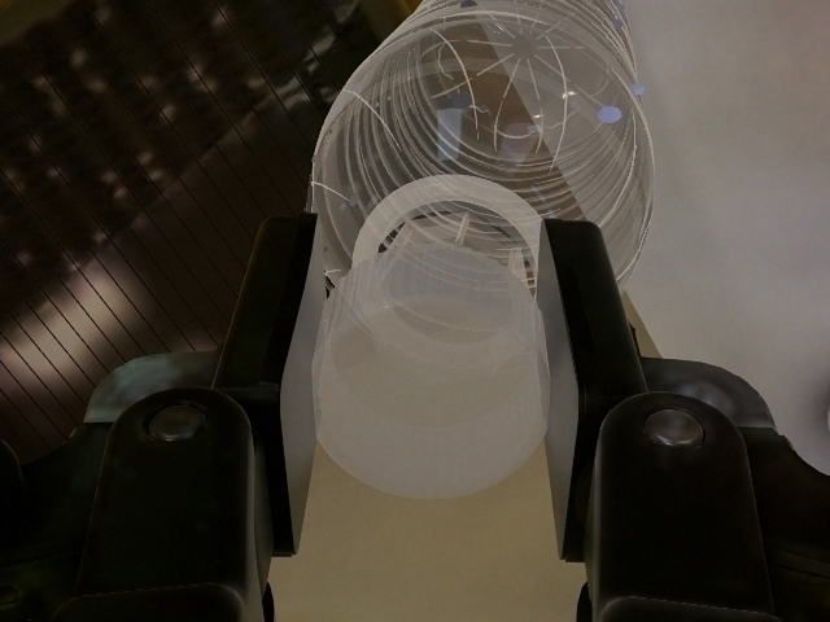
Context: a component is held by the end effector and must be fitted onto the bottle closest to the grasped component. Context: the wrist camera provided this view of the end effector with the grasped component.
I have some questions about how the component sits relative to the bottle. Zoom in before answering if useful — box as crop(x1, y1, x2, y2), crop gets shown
crop(270, 130, 740, 600)
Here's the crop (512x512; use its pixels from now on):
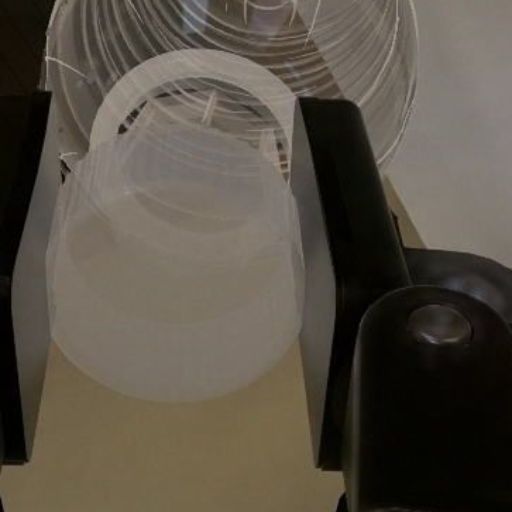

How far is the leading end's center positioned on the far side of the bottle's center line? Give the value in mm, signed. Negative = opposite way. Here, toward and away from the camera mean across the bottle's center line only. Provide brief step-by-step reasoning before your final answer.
Leading end at (175, 235), bottle at (189, 200)
Gap along the axis ≈ 14.7 mm
Pushed straight on, it lands at (192, 180)
Its miss has a component of 19.4 px towards the camera
Scale that way ≈ 6.92 px/mm
Offset = 19.4 / 6.92 = 2.8 mm
Answer: -2.8

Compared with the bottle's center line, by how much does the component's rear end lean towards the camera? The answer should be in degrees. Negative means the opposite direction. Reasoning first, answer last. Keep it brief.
Leading end at (175, 235)
10 mm back along its center line: (173, 283)
If it were straight, that would be at (161, 278)
The difference has a component of 1.9 px away from the camera
At about 7.89 px/mm, that's 1.9 / 7.89 = 0.2 mm
Its rear end leans asin(0.2 / 10) = 1° that way, so its leading end points towards the camera
Answer: -1

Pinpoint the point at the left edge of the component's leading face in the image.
(52, 206)

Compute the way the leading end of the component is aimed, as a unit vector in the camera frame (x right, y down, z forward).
[0.04, -0.49, 0.87]
